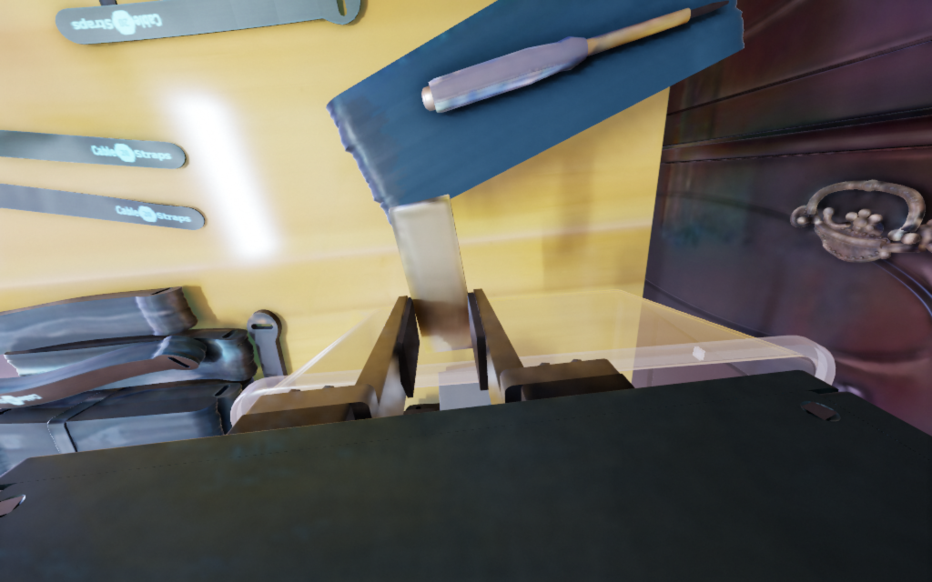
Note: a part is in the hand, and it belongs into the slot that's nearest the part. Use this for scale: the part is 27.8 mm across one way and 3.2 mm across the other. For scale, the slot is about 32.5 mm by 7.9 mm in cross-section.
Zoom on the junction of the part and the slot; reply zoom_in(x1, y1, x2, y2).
zoom_in(220, 100, 570, 450)
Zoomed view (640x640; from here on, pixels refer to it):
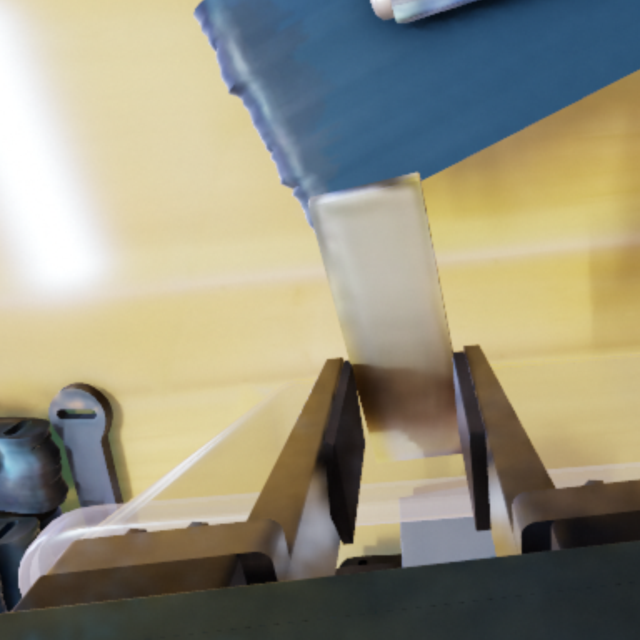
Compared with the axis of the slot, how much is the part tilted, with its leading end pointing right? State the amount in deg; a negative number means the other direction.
-5
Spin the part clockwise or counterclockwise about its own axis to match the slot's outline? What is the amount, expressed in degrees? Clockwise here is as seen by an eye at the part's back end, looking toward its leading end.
0 degrees
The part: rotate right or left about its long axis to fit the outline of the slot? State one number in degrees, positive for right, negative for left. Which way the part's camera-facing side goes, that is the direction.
0
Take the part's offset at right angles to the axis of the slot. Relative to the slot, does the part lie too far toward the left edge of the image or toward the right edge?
It lies too far toward the right edge.
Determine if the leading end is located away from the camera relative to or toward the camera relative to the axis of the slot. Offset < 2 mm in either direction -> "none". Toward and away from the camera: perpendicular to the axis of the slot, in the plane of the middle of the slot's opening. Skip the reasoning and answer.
Toward
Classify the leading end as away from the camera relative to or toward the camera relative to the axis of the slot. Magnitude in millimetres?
Toward, 3.4 mm
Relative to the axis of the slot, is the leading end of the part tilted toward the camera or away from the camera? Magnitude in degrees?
Toward, 4 degrees
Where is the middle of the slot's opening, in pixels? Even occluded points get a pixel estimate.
(458, 570)
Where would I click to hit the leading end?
(424, 455)
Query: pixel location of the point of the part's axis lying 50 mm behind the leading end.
(394, 324)
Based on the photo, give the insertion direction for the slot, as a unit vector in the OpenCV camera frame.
[0.16, 0.67, 0.72]
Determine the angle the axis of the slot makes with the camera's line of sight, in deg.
23 degrees
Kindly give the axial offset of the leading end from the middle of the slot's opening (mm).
92.8 mm
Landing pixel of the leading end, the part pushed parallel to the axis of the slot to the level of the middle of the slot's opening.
(468, 575)
